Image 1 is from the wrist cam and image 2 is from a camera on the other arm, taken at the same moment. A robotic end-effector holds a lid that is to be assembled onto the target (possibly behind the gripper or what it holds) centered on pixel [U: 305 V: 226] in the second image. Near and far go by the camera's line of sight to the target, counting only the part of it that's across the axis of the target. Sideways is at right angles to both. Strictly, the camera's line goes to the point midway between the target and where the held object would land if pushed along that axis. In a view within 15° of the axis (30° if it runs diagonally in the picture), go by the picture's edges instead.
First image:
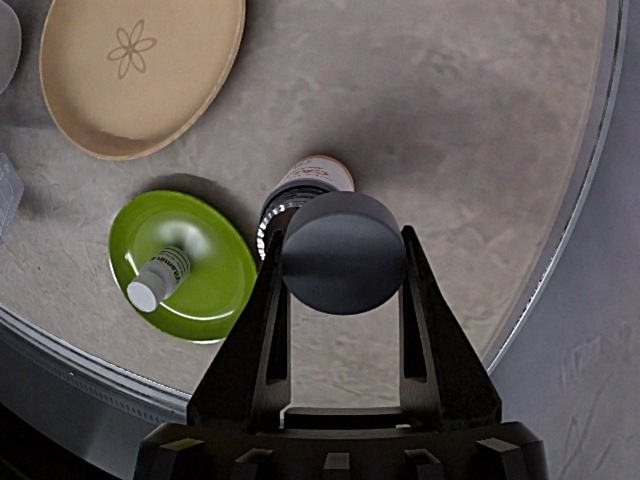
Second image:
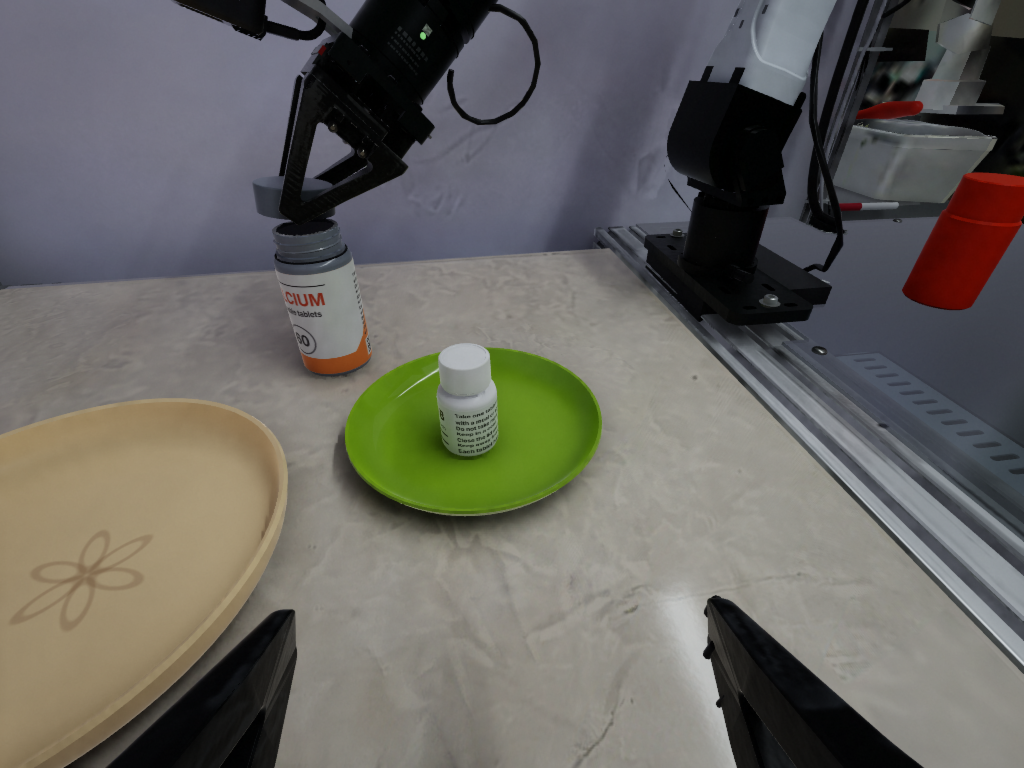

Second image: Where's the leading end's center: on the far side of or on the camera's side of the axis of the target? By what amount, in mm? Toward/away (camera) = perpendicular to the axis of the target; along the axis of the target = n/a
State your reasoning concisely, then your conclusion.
The second image: leading end at [297, 211], target at [305, 226]
The first image: leading end at [343, 244], target at [301, 245]
Let g be the gap along the axis, d the offset away from the second image's camera, and s the offset to the right in the second image
s ≈ -2.6 mm
In the second image it looks 10.1 mm out along the axis: 0.97 g + 0.26 d = 10.1
In the first image it looks 16.7 mm across the axis (right is positive): 0.94 d + 0.34 s = 16.7
Solving: g = 5.4 mm, d = 18.7 mm
So: far side, 18.7 mm
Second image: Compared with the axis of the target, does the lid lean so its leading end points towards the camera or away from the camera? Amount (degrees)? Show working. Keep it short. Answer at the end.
If it were straight, the lid would be seen about 76° from end-on
It's seen about 77° from end-on
Its rear end leans 77 - 76 = 1° away from the camera, so its leading end points towards the camera
So: towards, 1 deg
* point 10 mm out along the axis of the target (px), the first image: [298, 255]
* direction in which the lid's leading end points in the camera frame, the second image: [-0.11, 0.85, 0.52]
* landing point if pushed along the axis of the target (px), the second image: [299, 219]
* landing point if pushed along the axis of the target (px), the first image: [343, 239]
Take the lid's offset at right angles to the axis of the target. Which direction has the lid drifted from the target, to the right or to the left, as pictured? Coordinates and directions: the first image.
It has drifted to the right.
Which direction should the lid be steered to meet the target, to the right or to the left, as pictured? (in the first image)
It should be steered to the left.
